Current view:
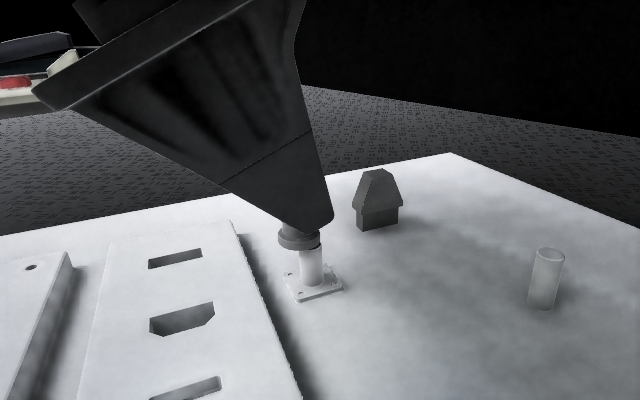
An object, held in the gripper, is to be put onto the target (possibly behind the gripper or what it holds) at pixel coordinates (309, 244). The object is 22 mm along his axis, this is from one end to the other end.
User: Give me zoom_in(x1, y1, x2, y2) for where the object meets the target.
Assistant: zoom_in(250, 180, 350, 280)
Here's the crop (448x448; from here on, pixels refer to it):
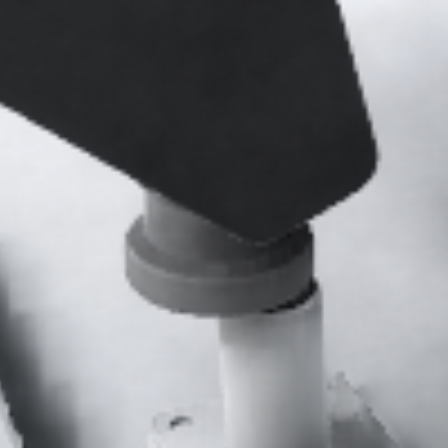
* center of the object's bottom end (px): (219, 272)
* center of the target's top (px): (267, 287)
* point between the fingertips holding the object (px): (273, 156)
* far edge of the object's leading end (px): (217, 228)
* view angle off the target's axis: 59°
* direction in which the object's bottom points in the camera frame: [-0.01, 0.92, 0.39]
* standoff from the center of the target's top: 2.1 mm
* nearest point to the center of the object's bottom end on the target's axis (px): (265, 263)
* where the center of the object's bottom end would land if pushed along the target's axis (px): (221, 296)
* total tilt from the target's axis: 4°
